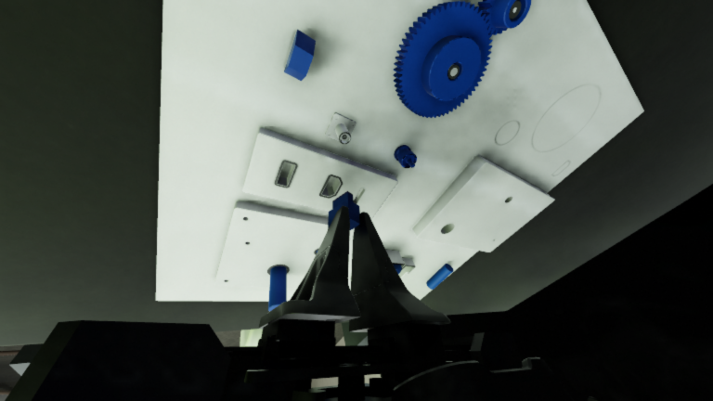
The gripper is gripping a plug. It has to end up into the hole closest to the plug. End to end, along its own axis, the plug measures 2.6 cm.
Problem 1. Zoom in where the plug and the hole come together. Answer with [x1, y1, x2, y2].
[290, 140, 390, 240]
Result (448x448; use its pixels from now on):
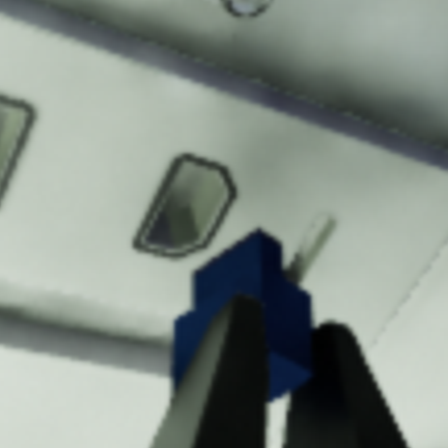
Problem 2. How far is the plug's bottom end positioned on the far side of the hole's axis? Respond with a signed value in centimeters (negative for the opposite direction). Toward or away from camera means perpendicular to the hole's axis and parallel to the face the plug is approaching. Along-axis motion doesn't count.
0.30
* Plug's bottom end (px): (241, 260)
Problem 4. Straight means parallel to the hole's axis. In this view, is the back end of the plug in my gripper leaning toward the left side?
Yes
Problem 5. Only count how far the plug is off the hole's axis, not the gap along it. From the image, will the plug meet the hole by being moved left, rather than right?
Yes
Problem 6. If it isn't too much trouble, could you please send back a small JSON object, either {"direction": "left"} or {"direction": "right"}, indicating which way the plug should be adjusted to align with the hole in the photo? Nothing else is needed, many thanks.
{"direction": "left"}
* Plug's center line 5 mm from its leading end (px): (241, 283)
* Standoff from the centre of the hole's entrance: 1.40 cm
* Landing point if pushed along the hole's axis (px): (226, 212)
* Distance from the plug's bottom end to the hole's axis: 0.73 cm
